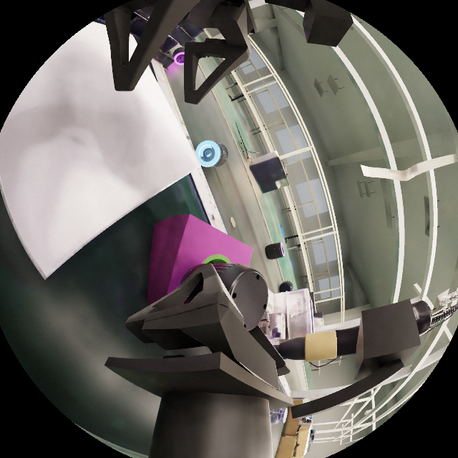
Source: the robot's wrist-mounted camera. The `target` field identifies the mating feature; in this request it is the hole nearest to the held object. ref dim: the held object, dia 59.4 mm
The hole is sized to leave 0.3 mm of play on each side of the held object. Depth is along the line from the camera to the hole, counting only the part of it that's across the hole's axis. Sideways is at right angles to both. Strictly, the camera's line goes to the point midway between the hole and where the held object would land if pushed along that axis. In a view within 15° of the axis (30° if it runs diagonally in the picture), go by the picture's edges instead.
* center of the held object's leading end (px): (202, 290)
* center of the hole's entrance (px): (215, 283)
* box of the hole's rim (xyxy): [196, 258, 231, 307]
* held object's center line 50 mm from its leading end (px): (237, 299)
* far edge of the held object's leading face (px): (221, 296)
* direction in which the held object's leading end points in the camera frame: [-0.70, 0.13, 0.71]
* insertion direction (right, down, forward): [-0.76, -0.01, 0.65]
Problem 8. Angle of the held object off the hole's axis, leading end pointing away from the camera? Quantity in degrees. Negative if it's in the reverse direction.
8
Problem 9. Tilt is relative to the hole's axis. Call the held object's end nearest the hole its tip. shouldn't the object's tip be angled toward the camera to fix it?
yes
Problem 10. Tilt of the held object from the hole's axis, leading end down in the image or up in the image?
down
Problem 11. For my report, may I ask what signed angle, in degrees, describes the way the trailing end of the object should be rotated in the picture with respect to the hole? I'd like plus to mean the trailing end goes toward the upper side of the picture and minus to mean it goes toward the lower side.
-4°
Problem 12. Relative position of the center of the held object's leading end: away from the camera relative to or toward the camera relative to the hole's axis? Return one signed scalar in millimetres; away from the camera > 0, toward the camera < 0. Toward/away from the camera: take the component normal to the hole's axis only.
-26
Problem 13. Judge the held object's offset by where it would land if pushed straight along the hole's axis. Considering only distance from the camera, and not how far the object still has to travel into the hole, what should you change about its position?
Move it farther from the camera
